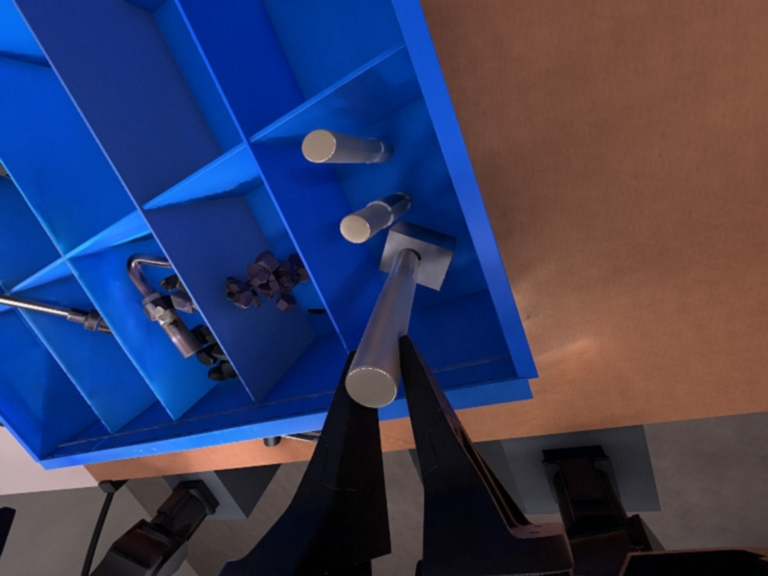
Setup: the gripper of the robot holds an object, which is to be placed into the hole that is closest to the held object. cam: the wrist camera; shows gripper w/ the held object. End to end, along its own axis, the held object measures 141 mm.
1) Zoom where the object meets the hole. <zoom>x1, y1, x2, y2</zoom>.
<zoom>350, 220, 450, 320</zoom>
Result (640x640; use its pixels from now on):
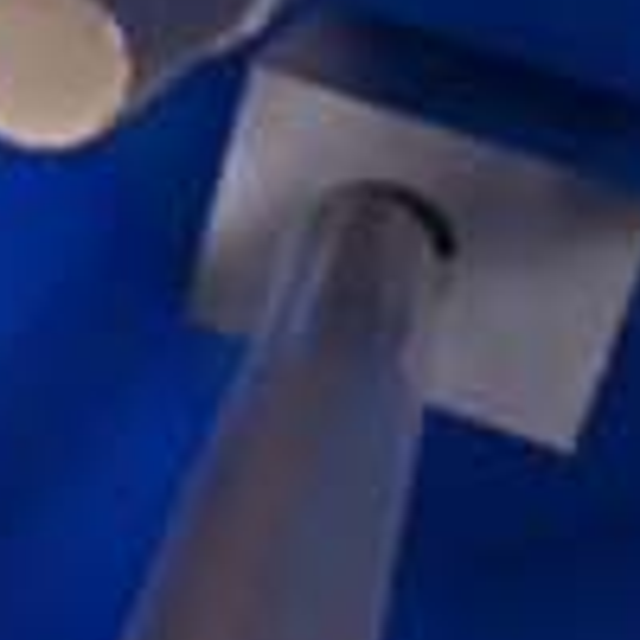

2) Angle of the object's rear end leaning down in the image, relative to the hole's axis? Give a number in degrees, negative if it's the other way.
2

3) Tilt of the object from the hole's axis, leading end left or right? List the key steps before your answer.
Leading end at (361, 258)
50 mm back along its center line: (315, 423)
If it were straight, that would be at (267, 406)
The difference has a component of 47.2 px right
At about 10.24 px/mm, that's 47.2 / 10.24 = 4.6 mm
Its rear end leans asin(4.6 / 50) = 5° that way, so its leading end points left
=> Left

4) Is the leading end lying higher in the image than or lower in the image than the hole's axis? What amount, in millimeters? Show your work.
Leading end at (361, 258), hole at (378, 255)
Gap along the axis ≈ 15.8 mm
Pushed straight in, it lands at (384, 223)
Its miss has a component of 33.0 px up in the image
Scale that way ≈ 7.65 px/mm
Offset = 33.0 / 7.65 = 4.3 mm
=> Higher, 4.3 mm

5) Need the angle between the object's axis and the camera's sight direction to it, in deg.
19°

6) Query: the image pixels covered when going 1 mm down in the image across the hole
7.6
